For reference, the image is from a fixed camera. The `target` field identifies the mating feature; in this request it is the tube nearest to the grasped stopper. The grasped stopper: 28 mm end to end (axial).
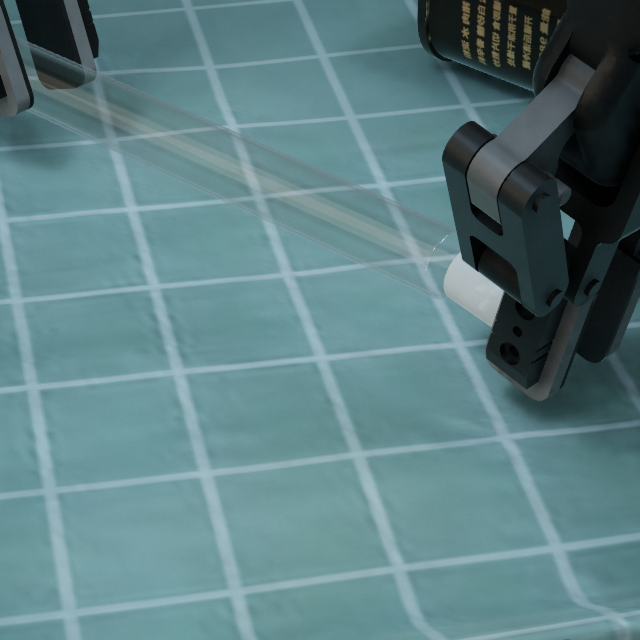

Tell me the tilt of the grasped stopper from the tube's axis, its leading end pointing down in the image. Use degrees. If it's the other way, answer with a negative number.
-5.6
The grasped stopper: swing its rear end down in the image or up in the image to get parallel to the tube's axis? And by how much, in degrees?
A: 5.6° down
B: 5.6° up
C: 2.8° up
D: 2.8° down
B
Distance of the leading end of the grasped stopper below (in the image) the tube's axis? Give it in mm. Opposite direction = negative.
0.1
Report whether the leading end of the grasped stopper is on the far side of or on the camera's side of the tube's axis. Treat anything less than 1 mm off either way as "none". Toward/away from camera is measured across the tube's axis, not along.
Far side
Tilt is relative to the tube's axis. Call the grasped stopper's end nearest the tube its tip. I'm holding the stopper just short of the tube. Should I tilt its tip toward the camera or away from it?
Away from the camera.
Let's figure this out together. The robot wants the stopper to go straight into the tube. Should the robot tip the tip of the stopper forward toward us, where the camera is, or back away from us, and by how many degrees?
Back away from us, 5.2 degrees.
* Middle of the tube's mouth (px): x=449, y=265
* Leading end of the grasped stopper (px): x=461, y=270
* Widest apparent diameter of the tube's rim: 66 px
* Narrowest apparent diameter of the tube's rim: 37 px
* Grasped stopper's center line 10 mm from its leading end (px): x=489, y=287
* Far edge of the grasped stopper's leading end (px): x=474, y=276
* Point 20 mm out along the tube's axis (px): x=507, y=291
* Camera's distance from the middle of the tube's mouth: 65.2 cm
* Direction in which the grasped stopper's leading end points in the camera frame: [-0.73, -0.46, 0.50]
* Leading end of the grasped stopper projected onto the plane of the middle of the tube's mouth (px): x=455, y=267
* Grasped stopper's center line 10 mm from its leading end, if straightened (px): x=490, y=283
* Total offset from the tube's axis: 2.9 mm
